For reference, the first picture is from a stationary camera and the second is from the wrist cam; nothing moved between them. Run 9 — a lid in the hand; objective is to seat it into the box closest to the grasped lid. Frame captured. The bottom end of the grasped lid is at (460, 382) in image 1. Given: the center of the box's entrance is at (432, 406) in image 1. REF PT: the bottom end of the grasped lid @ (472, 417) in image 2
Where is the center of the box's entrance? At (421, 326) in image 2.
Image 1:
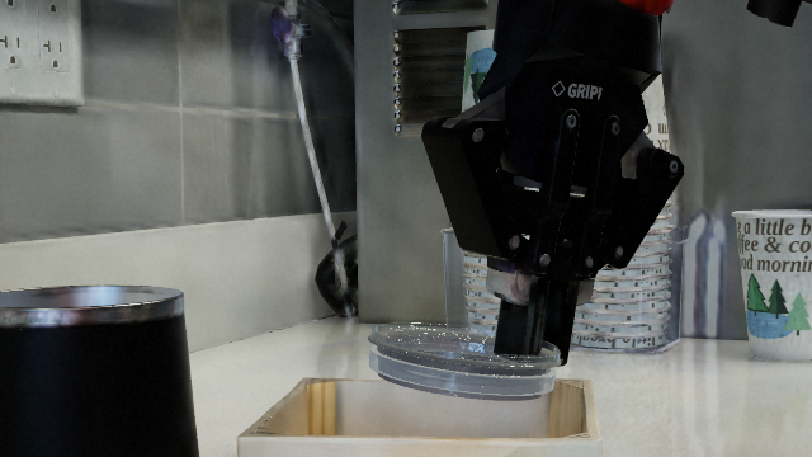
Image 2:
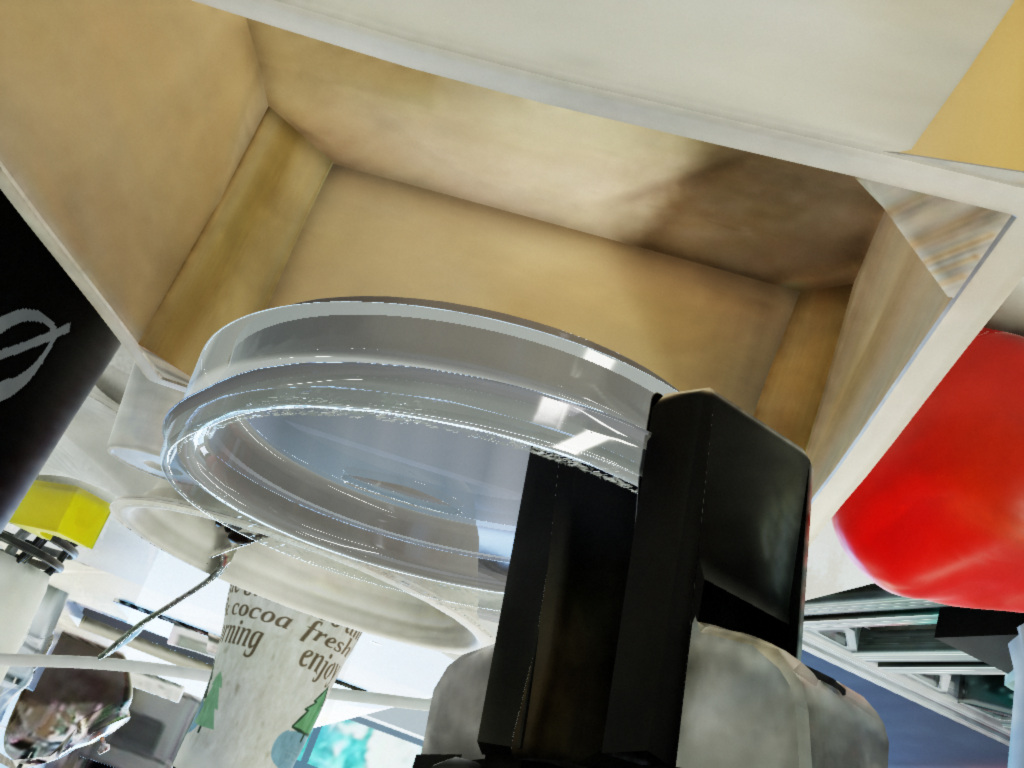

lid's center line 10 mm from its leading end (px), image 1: (463, 358)
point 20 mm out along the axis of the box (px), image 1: (432, 358)
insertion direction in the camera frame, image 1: [0.01, 1.00, 0.06]
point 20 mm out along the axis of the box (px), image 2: (370, 450)
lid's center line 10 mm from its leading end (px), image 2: (457, 483)
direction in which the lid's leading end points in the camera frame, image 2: [0.19, -0.90, 0.40]
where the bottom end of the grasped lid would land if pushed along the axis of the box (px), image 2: (496, 353)
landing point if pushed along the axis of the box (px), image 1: (460, 408)

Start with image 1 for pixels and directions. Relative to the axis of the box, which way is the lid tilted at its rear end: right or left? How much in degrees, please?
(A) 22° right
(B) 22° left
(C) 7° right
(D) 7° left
C

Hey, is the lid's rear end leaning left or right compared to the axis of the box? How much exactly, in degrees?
7° right

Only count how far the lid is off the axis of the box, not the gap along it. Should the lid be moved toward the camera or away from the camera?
away from the camera

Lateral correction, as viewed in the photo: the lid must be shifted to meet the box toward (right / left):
Left

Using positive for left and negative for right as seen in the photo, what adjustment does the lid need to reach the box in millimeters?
+11 mm
